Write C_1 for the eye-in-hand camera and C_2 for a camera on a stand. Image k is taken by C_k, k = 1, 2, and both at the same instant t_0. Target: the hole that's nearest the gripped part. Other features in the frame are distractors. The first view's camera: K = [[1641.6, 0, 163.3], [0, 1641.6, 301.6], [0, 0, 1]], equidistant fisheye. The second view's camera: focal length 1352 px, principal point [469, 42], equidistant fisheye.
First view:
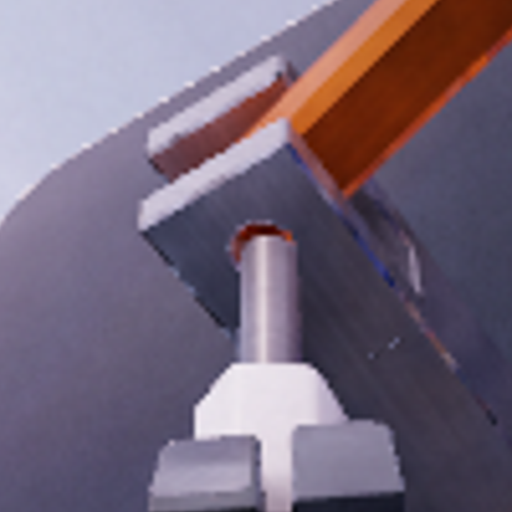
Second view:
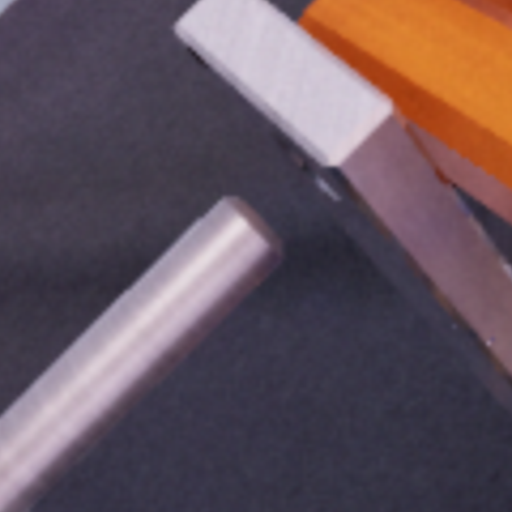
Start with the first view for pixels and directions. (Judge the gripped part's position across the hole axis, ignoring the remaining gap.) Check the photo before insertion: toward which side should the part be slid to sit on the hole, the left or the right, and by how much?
The left, 0.9 mm
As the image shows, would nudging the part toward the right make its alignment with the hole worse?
Yes
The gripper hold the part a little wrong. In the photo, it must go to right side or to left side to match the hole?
Left side
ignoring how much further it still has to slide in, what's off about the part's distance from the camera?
it's too close
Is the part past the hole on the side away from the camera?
No
